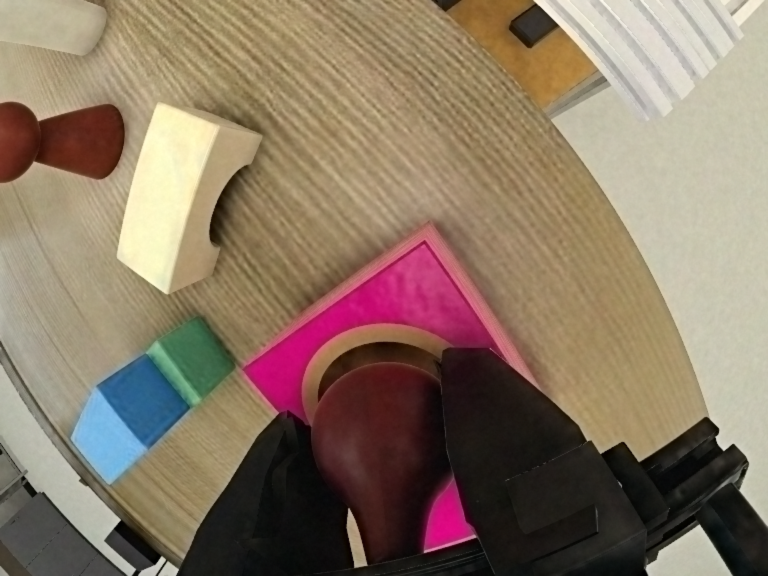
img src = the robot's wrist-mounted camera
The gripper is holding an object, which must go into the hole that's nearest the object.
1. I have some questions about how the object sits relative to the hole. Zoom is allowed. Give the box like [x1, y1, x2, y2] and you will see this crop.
[180, 170, 570, 560]
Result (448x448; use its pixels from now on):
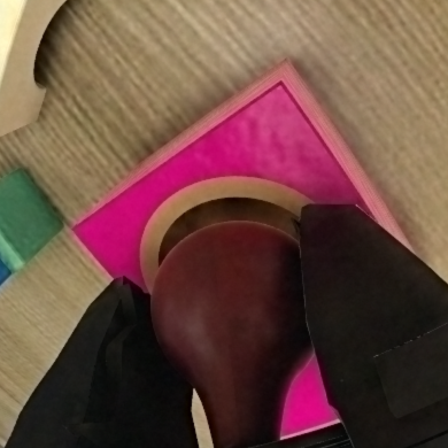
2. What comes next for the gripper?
Tilt the object's rear end 11 deg left and 6 deg towards the camera, pivoting on its leading end. Move the object 3.1 mm away from the camera. Then push it straight in.
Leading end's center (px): x=237, y=274
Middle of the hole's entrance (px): x=242, y=275
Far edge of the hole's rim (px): x=227, y=335
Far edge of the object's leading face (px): x=225, y=319
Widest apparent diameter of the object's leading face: 144 px
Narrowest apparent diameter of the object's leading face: 103 px
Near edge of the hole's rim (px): x=260, y=199
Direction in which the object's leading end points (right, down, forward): [-0.03, -0.41, 0.91]
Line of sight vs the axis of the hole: 36 deg
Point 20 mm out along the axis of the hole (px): x=227, y=338
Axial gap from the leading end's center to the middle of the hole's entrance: 4.2 mm
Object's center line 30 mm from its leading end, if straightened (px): x=208, y=386
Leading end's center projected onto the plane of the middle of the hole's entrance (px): x=240, y=263
